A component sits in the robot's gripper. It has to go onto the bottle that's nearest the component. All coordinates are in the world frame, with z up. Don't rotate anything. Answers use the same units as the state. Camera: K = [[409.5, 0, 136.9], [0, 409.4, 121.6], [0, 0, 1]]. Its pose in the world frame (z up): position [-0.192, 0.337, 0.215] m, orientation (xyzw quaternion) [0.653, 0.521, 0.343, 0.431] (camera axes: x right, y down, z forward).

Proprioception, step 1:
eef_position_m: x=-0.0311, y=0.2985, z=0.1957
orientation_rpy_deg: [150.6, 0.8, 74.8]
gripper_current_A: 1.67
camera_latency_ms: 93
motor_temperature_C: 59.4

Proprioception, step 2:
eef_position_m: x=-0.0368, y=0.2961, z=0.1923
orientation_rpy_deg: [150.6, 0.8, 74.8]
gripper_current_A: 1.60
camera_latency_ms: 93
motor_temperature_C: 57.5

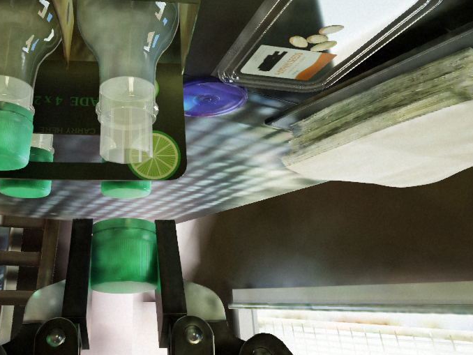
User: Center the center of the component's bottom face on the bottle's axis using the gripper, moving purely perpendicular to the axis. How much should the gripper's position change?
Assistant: x=-0.0018, y=0.0010, z=0.0000
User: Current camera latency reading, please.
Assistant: 93 ms
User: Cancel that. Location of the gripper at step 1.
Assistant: x=-0.0311, y=0.2985, z=0.1957
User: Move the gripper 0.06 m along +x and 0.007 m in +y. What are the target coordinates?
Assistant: x=0.0232, y=0.3031, z=0.1923
